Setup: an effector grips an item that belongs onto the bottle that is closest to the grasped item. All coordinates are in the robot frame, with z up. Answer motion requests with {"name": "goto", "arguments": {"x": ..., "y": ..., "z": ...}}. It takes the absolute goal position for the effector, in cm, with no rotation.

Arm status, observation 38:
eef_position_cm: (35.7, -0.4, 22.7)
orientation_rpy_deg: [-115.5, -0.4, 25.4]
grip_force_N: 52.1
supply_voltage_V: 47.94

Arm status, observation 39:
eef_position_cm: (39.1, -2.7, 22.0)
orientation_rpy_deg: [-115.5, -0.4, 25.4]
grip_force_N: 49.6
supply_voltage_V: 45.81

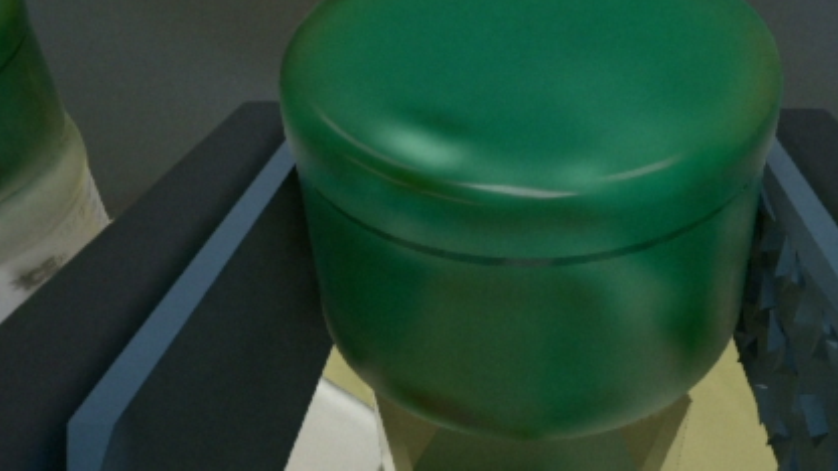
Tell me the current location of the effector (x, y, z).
(39.1, -2.7, 22.0)
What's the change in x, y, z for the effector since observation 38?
(3.4, -2.3, -0.7)
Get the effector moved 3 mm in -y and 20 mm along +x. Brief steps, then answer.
Now at (39.1, -2.7, 22.0)
Move by (2.0, -0.3, 0.0)
x: 39.1 + 2.0 = 41.1
y: -2.7 - 0.3 = -3.0
z: 22.0 + 0.0 = 22.0
Answer: {"name": "goto", "arguments": {"x": 41.1, "y": -3.0, "z": 22.0}}
